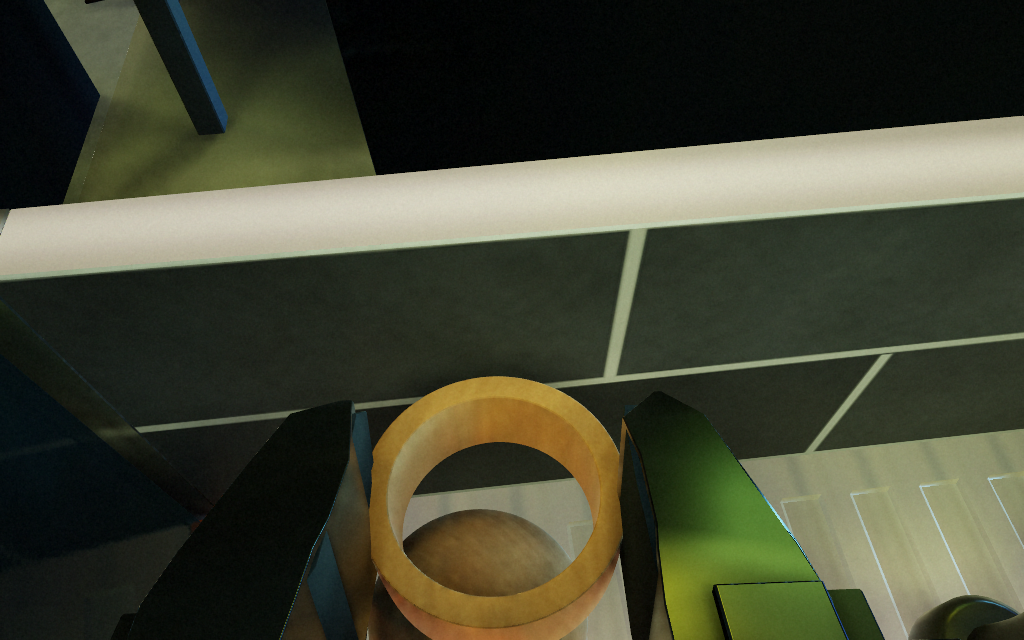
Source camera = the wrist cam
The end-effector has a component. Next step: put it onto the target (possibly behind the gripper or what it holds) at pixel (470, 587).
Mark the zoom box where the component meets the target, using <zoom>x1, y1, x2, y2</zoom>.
<zoom>320, 300, 660, 640</zoom>
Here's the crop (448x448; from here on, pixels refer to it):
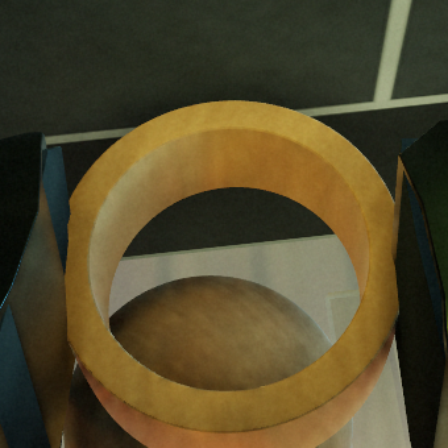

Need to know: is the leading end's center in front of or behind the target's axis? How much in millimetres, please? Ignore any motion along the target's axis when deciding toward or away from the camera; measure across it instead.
behind, 6.9 mm

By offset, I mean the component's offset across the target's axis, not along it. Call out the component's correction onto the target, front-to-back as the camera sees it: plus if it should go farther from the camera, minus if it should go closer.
-6.9 mm

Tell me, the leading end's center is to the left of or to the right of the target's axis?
right

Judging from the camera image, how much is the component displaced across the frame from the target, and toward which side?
6.3 mm toward the right

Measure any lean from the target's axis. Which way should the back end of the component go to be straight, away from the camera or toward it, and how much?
Toward the camera, 3.7 degrees.

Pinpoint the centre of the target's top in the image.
(197, 379)

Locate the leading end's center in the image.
(234, 299)

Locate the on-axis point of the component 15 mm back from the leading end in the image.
(229, 248)

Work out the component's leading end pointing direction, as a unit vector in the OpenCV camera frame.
[0.02, 0.62, 0.78]

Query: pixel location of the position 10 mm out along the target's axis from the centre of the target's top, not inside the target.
(192, 358)

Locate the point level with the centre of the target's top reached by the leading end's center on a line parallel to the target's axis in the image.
(236, 317)
